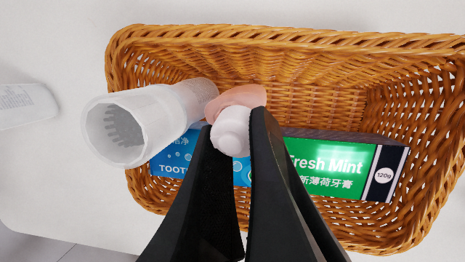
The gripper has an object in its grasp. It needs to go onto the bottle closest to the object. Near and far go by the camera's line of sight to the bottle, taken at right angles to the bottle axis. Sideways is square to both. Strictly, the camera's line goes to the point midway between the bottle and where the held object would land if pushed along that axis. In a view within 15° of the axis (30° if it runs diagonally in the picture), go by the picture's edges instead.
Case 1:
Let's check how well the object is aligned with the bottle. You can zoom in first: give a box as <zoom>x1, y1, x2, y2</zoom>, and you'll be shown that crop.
<zoom>200, 50, 330, 180</zoom>
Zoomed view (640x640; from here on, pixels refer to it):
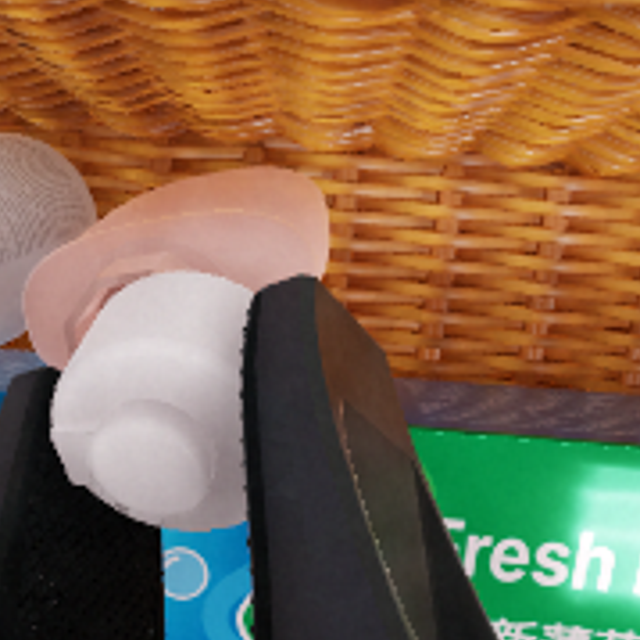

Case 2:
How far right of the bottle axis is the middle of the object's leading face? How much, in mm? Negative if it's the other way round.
8

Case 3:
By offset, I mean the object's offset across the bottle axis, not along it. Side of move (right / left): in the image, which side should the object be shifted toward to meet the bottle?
Left

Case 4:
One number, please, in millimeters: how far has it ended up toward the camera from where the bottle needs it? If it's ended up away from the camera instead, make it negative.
+7 mm

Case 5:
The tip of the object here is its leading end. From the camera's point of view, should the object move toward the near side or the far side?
Toward the far side.

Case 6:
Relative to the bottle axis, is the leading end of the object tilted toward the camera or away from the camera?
Toward

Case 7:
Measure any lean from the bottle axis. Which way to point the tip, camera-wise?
Away from the camera.
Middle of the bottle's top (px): (137, 344)
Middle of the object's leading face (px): (198, 365)
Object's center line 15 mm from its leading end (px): (163, 450)
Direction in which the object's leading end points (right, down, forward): [0.27, -0.60, 0.75]
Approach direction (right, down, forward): [0.17, -0.32, 0.93]
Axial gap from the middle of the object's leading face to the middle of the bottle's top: 15 mm
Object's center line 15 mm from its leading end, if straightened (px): (179, 409)
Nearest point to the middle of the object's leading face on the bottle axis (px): (112, 378)
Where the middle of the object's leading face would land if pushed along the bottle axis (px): (213, 332)
